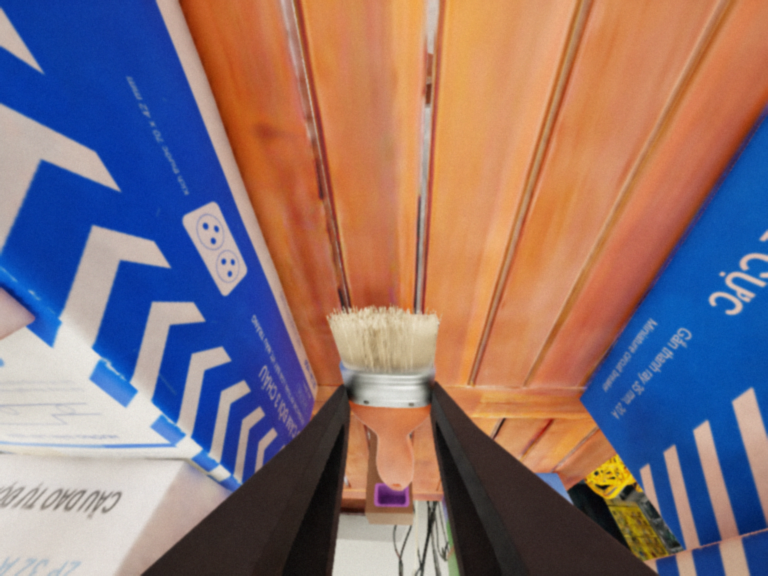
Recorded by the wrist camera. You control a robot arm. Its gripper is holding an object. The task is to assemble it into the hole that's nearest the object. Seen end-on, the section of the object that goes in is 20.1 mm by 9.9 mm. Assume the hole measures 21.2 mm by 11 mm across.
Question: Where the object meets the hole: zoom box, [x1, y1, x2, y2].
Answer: [320, 440, 420, 540]
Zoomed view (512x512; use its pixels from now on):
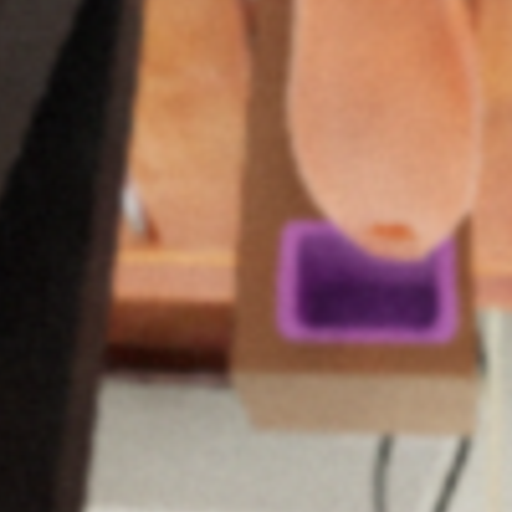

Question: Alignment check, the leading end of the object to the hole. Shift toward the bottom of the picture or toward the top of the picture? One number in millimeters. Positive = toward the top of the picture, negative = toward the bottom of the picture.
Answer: -0.2

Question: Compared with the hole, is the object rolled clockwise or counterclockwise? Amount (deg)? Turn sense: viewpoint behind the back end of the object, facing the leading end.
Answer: Clockwise, 3 deg

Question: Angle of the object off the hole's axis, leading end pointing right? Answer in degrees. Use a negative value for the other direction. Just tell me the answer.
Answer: 0

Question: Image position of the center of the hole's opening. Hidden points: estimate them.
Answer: (366, 280)

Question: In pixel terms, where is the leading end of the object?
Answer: (396, 228)

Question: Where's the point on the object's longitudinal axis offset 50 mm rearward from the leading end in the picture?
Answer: (384, 83)

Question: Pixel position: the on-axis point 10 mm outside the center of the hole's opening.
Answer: (363, 259)

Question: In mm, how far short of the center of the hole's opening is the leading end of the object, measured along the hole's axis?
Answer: Hard to tell when looking along the axis: probably 4 to 29 mm. A side view would help.

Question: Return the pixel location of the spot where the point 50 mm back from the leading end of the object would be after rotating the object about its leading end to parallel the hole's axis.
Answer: (383, 86)

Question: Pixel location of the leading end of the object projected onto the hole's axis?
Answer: (359, 230)

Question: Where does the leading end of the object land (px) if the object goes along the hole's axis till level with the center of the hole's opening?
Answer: (401, 278)
